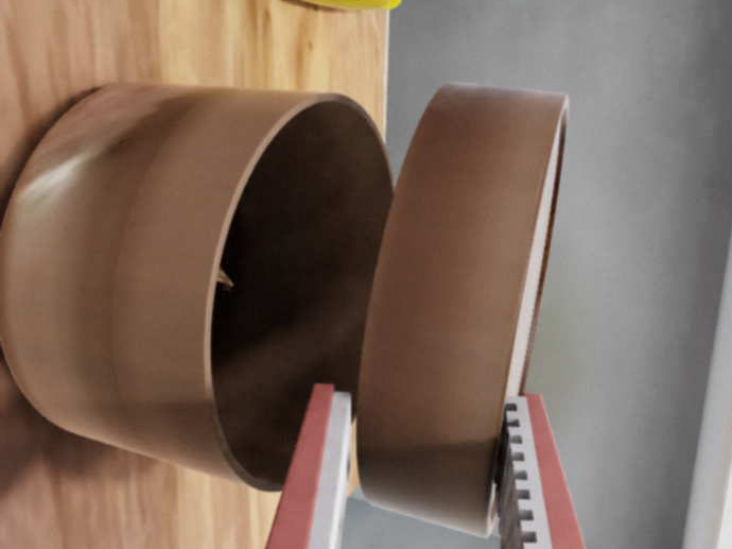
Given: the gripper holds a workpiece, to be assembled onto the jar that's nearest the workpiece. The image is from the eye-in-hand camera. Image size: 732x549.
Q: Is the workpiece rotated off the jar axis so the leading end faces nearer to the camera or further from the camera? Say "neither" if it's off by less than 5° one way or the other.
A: Nearer
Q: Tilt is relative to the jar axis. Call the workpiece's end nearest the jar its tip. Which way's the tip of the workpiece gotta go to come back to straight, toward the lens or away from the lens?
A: Away
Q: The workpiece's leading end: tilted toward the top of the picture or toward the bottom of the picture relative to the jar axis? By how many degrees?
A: Up, 1°
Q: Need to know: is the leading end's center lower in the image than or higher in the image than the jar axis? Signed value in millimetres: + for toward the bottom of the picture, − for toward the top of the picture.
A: -3.9
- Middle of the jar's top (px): (324, 292)
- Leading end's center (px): (422, 292)
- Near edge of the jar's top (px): (211, 276)
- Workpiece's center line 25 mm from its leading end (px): (528, 312)
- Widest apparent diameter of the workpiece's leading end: 431 px
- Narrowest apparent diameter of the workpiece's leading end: 82 px
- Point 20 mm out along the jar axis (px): (399, 305)
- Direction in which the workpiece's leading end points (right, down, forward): [-0.96, -0.17, 0.21]
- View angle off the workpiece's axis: 79°
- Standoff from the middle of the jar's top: 25.4 mm
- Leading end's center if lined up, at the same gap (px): (420, 309)
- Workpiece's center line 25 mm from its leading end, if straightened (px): (527, 309)
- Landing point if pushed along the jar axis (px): (326, 277)
